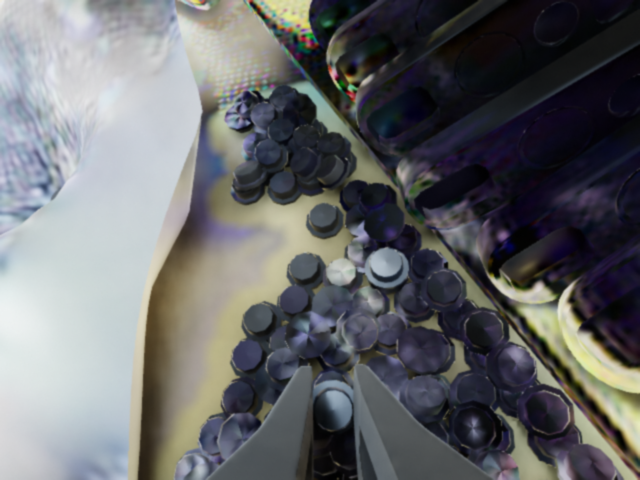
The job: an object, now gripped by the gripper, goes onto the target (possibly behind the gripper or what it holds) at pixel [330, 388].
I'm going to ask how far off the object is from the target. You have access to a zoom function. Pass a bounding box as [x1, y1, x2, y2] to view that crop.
[260, 320, 420, 480]
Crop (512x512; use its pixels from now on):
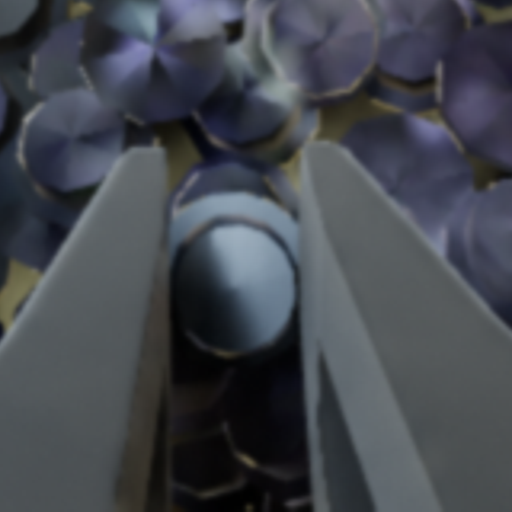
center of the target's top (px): (226, 219)
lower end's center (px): (232, 276)
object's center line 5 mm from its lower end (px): (235, 288)
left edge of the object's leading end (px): (148, 281)
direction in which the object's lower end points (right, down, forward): [-0.01, 0.18, 0.98]
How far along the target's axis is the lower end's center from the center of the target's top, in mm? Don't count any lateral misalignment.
Can't tell exactly when looking along the axis: probably 1 to 15 mm. A look from the side would help.
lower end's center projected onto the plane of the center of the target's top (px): (246, 290)
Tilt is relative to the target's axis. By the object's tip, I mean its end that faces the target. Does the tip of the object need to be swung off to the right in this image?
Yes.
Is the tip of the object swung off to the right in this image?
No.
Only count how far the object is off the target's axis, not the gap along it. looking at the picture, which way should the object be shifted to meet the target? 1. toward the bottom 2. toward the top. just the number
2
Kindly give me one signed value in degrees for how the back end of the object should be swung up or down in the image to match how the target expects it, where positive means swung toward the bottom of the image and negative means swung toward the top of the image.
-17°
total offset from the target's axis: 5.9 mm
